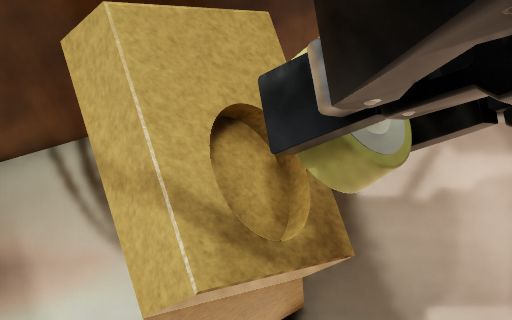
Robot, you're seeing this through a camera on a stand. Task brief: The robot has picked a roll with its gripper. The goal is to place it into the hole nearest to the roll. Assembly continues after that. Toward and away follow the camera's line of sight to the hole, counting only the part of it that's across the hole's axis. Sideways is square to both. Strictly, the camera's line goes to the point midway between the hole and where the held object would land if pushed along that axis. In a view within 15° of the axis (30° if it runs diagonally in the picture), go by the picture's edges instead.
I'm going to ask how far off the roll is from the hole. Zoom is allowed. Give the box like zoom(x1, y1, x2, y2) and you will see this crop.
zoom(180, 20, 480, 320)
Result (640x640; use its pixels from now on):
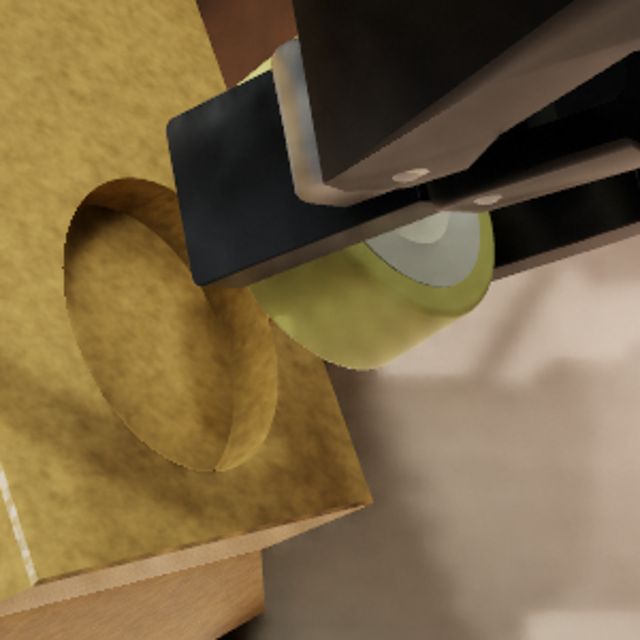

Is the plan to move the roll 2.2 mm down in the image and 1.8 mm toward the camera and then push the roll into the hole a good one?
Not yet. Swing the roll's back end 5° down in the image, pivoting on its leading end. Then make that move, and push it straight in.

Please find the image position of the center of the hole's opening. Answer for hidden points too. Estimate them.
(174, 321)

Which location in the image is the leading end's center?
(307, 228)

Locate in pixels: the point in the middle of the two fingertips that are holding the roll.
(310, 220)

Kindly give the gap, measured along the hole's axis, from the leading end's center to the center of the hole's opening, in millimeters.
26.7

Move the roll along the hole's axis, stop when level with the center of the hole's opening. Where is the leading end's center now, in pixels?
(174, 303)

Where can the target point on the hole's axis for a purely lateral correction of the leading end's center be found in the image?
(307, 247)
